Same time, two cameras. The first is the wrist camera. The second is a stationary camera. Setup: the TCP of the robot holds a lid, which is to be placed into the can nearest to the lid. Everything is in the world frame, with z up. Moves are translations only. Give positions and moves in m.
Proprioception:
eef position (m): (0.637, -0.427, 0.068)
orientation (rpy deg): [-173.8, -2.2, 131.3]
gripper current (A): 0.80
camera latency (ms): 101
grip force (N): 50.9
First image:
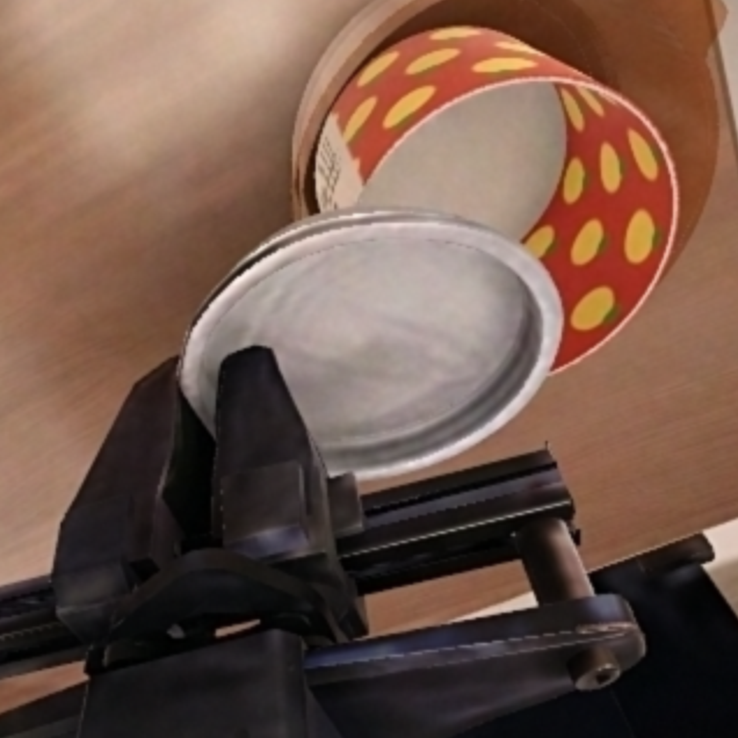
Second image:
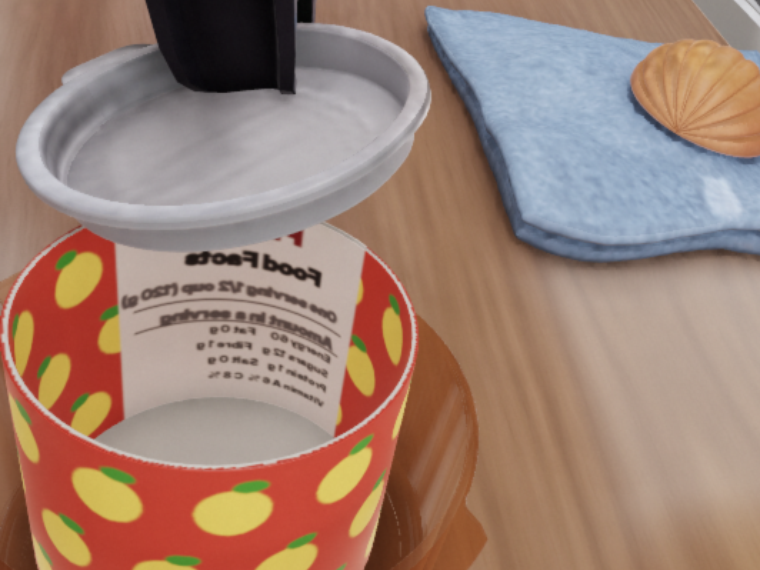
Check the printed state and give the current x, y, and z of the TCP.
(0.637, -0.427, 0.068)

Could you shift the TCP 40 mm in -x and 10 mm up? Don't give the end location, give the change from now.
(-0.040, 0.000, 0.010)

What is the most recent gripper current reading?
0.80 A

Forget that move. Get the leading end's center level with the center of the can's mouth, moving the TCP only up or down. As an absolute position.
(0.637, -0.427, 0.057)
